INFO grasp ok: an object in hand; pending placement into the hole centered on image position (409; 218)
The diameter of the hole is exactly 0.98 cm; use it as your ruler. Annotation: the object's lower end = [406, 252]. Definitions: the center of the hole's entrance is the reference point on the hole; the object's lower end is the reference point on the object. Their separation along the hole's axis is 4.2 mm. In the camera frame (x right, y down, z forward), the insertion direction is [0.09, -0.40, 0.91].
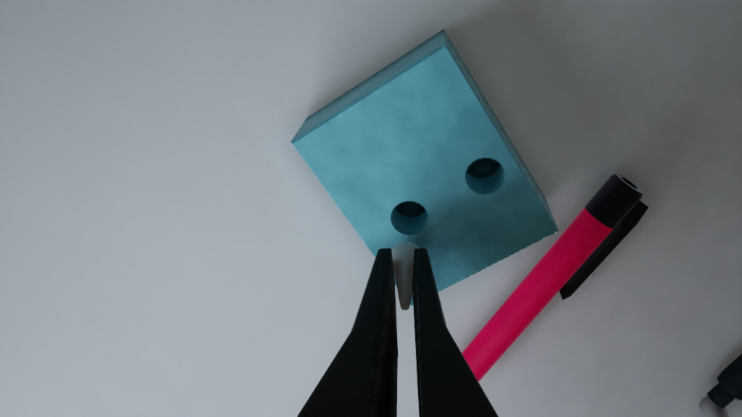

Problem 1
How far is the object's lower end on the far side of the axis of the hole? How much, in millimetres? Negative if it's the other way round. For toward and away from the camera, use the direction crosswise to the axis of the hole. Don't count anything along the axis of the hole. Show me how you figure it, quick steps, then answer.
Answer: Leading end at [406, 252], hole at [409, 218]
Gap along the axis ≈ 4.2 mm
Pushed straight in, it lands at [407, 245]
Its miss has a component of 27.0 px away from the camera
Scale that way ≈ 3.38 px/mm
Offset = 27.0 / 3.38 = 8.0 mm
So: 8.0

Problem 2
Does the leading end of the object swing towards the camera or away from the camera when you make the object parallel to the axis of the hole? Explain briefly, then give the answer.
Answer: If it were straight, the object would be seen about 28° from end-on
It's seen about 43° from end-on
Its back end leans 43 - 28 = 15° away from the camera, so its leading end points towards the camera
So: away

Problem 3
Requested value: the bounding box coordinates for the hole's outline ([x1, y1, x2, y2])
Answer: [390, 201, 428, 235]

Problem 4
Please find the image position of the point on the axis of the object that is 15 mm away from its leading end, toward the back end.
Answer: [405, 294]

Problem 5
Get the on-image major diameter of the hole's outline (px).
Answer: 37 px

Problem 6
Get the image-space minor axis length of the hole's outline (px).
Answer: 34 px

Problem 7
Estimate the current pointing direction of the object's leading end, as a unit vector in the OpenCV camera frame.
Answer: [0.07, -0.63, 0.77]

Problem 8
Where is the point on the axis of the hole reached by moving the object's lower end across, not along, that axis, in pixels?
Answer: [408, 225]

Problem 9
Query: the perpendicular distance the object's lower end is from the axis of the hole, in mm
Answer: 8.0 mm

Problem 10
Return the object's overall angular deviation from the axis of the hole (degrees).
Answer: 16°
